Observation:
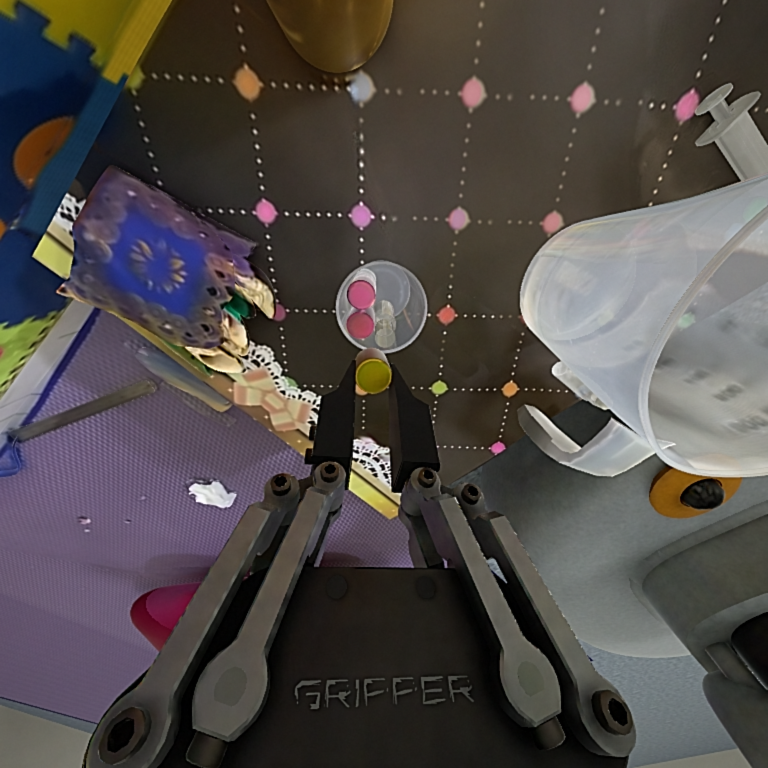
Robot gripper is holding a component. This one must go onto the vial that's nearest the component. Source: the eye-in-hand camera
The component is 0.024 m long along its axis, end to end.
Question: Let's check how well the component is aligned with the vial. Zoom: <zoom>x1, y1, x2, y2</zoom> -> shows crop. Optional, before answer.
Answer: <zoom>310, 300, 410, 400</zoom>
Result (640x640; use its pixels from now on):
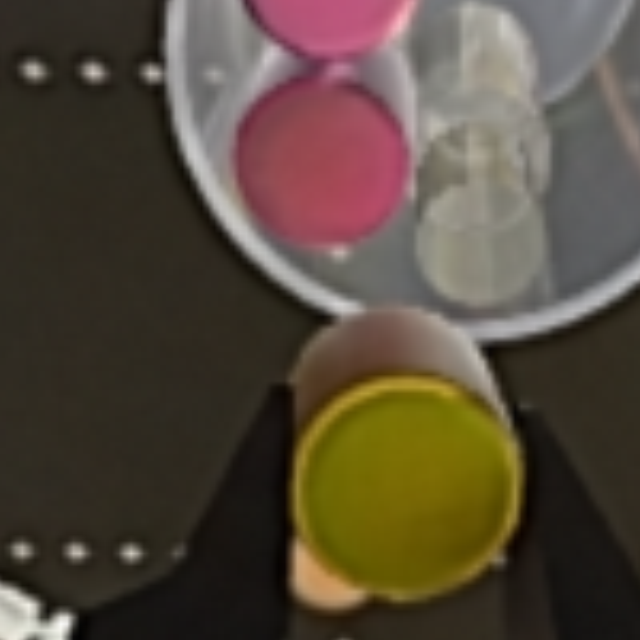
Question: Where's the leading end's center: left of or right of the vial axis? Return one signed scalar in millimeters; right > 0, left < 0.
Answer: -7.8
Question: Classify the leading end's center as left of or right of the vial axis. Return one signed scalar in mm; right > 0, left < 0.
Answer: -7.8
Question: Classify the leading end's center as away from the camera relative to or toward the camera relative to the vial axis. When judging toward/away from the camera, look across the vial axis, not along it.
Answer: away
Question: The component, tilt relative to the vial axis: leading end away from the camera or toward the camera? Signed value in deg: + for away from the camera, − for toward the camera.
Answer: 9
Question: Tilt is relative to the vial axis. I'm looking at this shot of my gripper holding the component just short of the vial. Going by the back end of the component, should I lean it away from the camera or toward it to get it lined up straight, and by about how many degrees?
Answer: Away from the camera, 9°
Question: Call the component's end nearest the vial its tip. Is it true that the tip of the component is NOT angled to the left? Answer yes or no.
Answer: no
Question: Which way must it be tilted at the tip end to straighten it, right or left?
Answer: right
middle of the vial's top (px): [480, 243]
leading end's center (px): [391, 408]
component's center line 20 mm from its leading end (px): [404, 476]
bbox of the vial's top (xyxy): [416, 180, 544, 304]
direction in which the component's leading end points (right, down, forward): [-0.09, -0.31, 0.95]
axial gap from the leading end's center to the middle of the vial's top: 33.9 mm
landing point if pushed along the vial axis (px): [399, 271]
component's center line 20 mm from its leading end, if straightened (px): [384, 516]
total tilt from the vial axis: 10°
